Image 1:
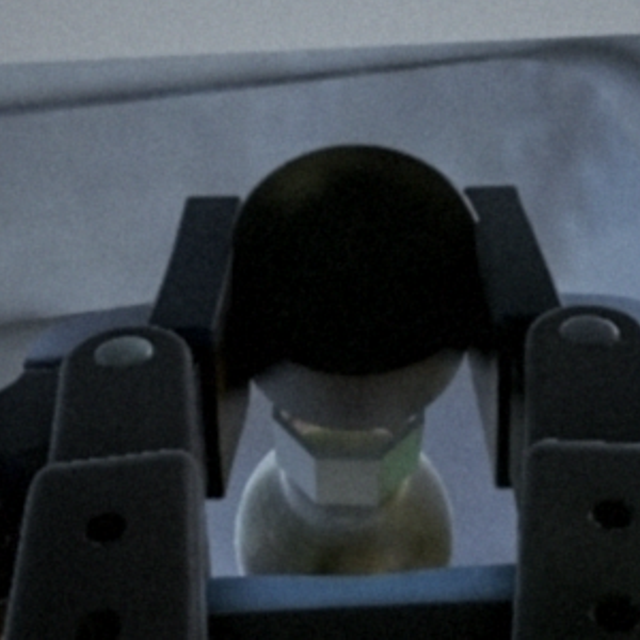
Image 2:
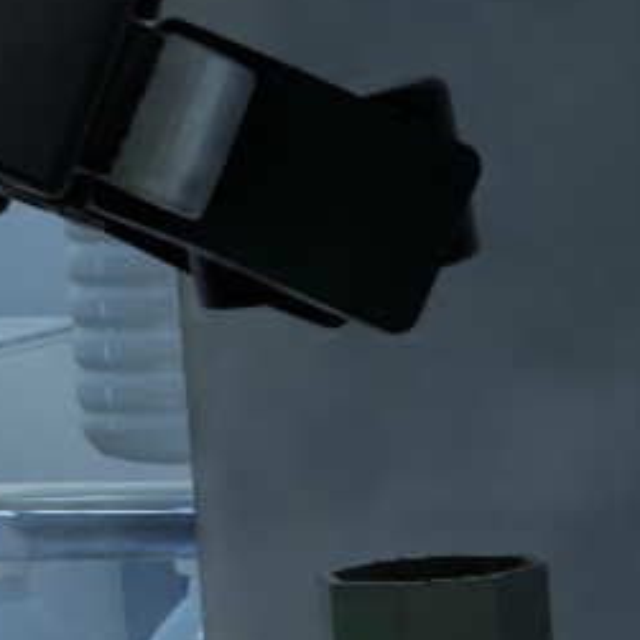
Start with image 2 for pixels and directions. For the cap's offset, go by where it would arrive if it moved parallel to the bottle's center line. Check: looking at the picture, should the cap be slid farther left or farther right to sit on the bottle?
Farther right
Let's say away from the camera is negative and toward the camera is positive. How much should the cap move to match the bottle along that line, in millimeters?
-2 mm
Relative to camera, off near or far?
Near
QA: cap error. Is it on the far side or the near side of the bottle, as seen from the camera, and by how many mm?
Near side, 2 mm
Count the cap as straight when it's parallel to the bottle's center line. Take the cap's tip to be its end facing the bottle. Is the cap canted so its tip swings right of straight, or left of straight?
Right
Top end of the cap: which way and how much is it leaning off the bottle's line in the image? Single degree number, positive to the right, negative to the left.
-7°
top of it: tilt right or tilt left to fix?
right
